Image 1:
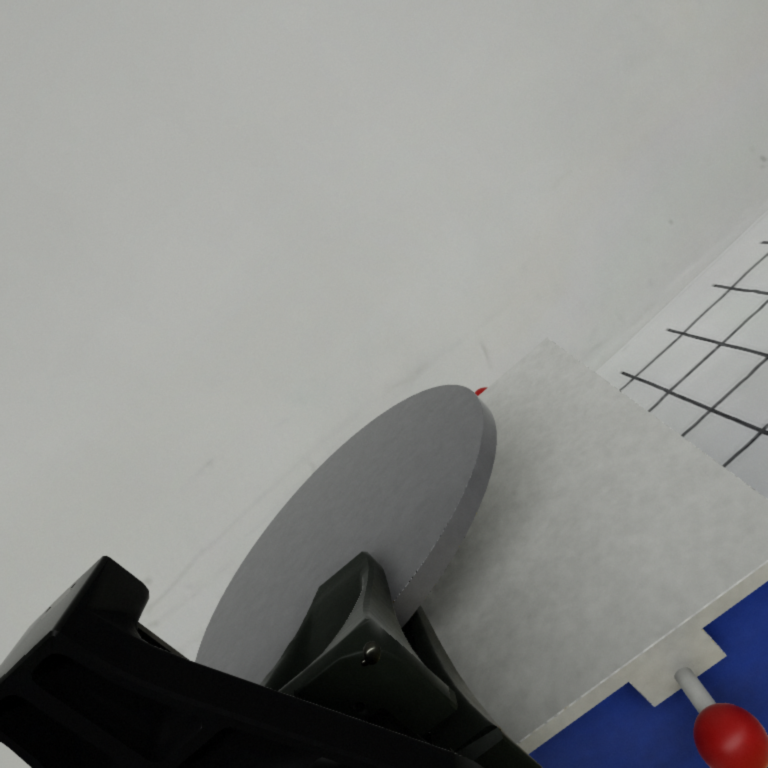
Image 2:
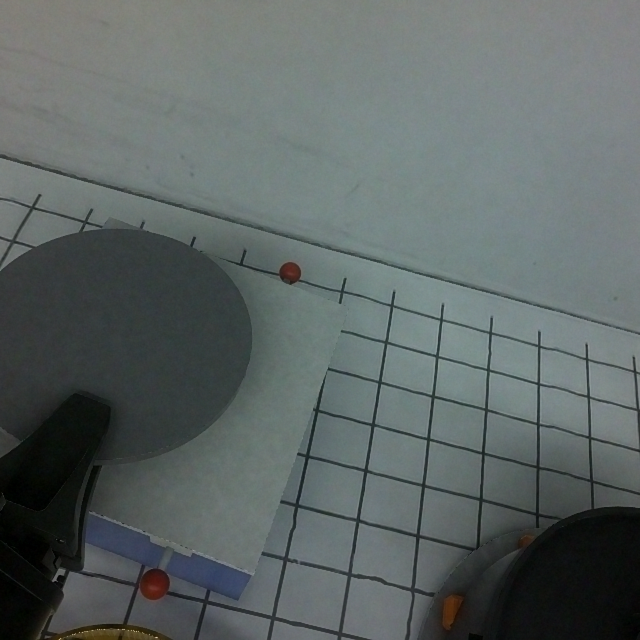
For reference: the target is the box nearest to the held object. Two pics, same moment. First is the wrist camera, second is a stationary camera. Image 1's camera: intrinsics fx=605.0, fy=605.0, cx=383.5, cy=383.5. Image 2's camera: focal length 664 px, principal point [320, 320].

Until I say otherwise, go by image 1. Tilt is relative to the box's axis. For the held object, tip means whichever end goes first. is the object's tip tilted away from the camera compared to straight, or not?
no
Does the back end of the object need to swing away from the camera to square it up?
No
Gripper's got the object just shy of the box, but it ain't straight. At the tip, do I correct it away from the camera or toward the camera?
Away
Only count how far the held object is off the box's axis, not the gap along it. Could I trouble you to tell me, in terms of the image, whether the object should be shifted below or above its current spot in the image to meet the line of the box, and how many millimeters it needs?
Above, 31 mm
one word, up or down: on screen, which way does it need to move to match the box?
up
